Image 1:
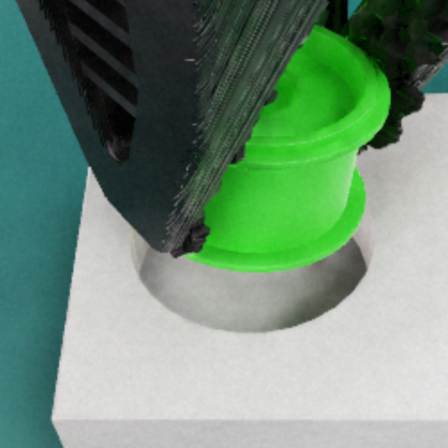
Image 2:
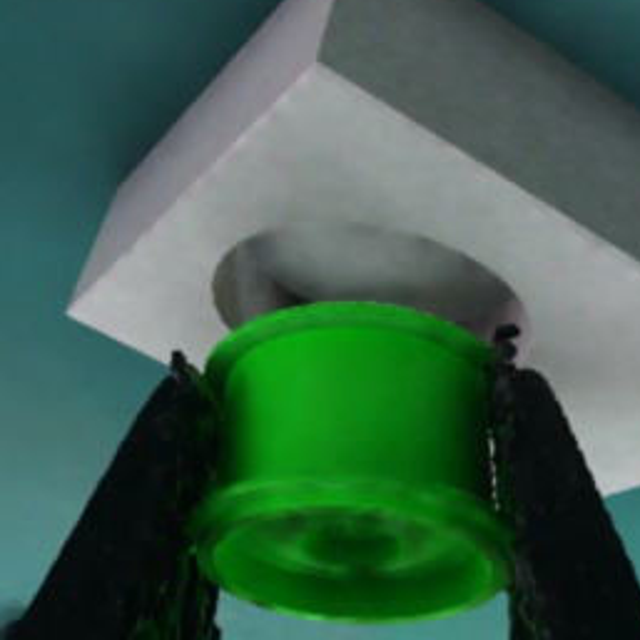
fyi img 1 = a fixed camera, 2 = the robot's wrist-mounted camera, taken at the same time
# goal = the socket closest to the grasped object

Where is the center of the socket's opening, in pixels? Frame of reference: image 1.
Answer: [249, 230]
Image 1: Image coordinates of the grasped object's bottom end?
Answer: [246, 196]
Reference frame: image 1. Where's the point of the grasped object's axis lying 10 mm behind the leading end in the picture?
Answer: [252, 144]
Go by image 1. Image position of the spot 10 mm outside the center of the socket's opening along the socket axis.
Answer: [247, 187]
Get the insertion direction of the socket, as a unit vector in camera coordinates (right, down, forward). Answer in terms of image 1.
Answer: [0.12, 0.62, 0.77]
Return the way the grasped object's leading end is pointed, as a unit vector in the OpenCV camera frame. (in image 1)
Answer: [0.01, 0.70, 0.71]
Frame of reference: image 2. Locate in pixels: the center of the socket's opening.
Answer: [367, 321]
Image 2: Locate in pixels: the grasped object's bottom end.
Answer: [355, 378]
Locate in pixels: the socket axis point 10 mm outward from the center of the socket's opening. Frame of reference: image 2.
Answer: [352, 396]
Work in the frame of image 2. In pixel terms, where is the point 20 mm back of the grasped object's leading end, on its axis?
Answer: [351, 554]
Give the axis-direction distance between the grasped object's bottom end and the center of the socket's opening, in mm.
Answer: 7.8 mm
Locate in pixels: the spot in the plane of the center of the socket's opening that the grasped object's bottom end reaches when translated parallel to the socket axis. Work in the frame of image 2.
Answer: [366, 320]
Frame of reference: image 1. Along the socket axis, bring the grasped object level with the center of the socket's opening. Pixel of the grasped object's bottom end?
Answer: [248, 230]
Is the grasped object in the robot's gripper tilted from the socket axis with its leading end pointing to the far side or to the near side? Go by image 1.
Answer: near side
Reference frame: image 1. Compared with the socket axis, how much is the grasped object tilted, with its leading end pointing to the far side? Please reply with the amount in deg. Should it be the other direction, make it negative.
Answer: -6.2
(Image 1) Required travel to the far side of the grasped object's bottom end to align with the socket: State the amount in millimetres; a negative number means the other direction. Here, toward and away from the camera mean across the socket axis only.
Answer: -0.1
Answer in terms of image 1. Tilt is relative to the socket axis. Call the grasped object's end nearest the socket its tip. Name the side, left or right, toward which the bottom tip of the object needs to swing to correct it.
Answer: right
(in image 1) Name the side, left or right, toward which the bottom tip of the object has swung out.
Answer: left
